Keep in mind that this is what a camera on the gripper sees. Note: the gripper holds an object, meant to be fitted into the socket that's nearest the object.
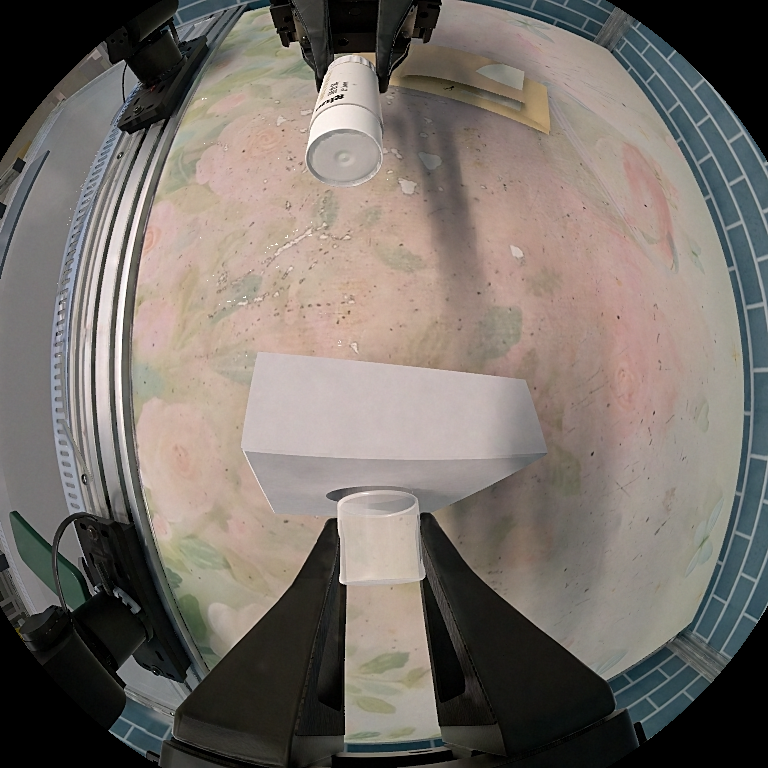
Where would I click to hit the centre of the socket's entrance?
(369, 495)

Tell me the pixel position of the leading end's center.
(377, 504)

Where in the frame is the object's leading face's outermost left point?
(337, 505)

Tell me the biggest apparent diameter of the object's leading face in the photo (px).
80 px

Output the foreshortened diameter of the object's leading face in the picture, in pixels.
26 px

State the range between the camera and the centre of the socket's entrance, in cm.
10.3 cm

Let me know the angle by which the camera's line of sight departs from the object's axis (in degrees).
71.2°

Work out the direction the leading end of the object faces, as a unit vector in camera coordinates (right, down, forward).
[-0.06, -0.75, 0.66]

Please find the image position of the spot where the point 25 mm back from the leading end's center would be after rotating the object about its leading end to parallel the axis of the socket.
(382, 581)

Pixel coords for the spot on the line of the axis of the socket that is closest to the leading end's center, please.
(369, 506)

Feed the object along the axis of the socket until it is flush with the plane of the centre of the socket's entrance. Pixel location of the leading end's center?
(377, 493)

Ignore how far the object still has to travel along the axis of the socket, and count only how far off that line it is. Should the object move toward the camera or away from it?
away

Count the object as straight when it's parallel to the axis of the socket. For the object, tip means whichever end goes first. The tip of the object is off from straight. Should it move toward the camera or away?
toward

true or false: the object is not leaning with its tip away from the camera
false

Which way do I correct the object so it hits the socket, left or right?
left

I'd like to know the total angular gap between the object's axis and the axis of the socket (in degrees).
8.7°
